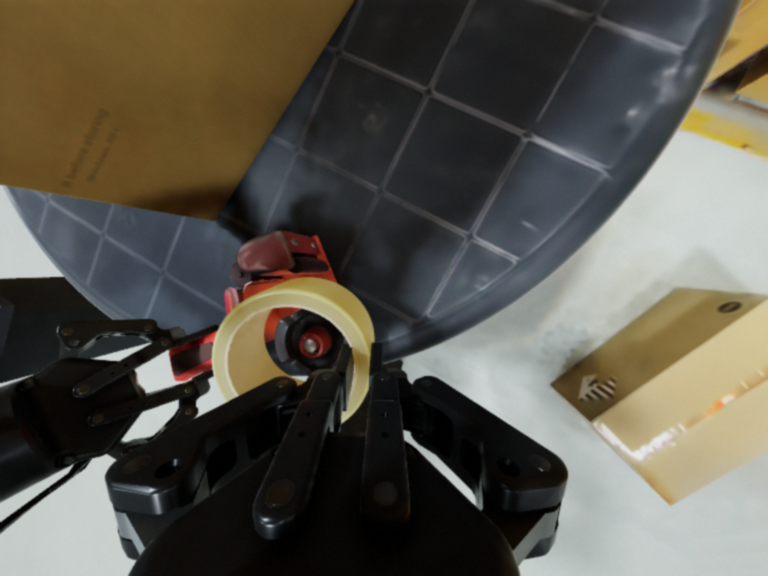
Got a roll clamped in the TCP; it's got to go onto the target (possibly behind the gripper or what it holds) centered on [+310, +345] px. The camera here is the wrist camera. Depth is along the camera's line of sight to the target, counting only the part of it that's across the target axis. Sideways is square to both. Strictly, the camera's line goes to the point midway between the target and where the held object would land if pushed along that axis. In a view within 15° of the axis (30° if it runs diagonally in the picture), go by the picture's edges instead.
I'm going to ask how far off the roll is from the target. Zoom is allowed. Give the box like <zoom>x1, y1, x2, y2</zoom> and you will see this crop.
<zoom>230, 260, 400, 430</zoom>
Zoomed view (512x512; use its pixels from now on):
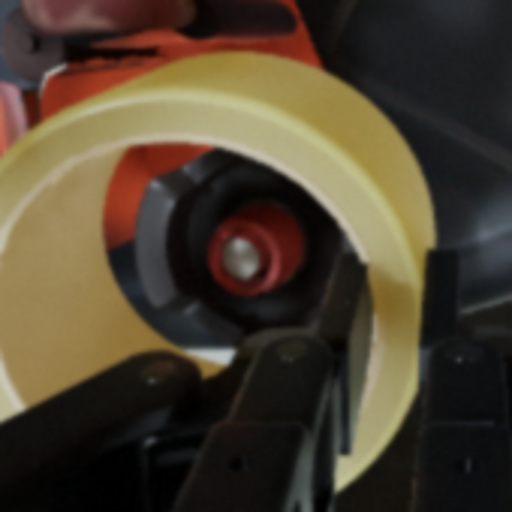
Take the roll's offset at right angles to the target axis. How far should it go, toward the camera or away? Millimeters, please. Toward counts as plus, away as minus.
-11 mm
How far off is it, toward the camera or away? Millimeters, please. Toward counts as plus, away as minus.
+11 mm
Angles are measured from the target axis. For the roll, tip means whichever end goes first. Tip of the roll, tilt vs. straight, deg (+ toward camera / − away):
-6°
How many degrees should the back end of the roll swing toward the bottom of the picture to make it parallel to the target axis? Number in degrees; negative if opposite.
-11
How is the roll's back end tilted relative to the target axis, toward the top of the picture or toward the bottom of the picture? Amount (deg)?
down, 11 degrees
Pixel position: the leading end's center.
(248, 235)
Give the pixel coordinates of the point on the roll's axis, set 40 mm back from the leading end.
(199, 305)
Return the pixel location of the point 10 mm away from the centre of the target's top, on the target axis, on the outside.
(226, 269)
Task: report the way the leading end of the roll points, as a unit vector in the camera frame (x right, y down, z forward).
[-0.01, -0.19, 0.98]
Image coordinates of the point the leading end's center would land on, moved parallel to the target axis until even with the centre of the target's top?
(265, 224)
